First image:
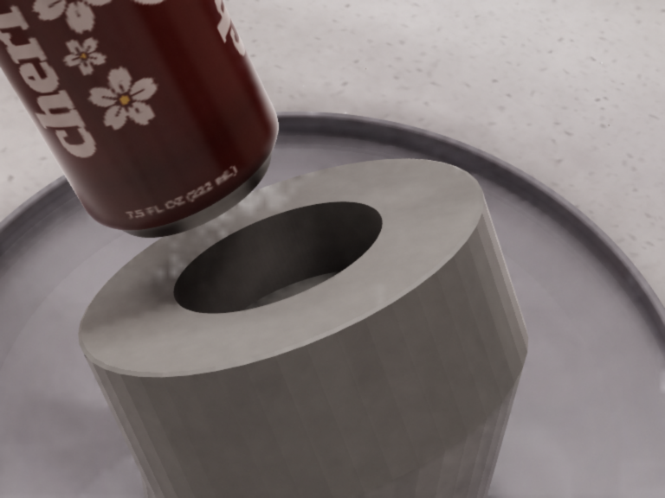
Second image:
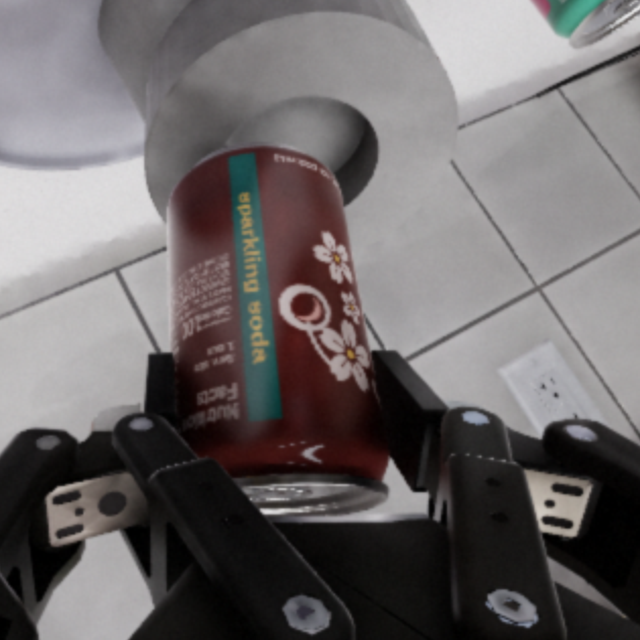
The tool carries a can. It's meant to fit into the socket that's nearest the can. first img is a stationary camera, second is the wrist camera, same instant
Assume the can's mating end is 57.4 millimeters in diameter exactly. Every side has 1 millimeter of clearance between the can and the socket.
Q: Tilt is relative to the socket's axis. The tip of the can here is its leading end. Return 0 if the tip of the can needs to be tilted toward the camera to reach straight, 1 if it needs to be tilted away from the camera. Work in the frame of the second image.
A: 1

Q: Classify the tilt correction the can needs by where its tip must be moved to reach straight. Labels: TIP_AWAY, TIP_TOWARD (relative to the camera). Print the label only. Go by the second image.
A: TIP_AWAY

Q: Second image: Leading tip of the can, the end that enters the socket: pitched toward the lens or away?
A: Toward the lens

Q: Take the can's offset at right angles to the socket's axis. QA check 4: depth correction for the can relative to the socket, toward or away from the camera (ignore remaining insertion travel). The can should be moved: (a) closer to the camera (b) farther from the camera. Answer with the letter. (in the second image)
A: b

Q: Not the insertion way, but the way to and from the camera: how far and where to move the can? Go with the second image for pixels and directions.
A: 13.1 mm farther from the camera

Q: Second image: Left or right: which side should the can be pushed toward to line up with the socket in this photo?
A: right

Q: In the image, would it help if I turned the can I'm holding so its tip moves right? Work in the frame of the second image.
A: No
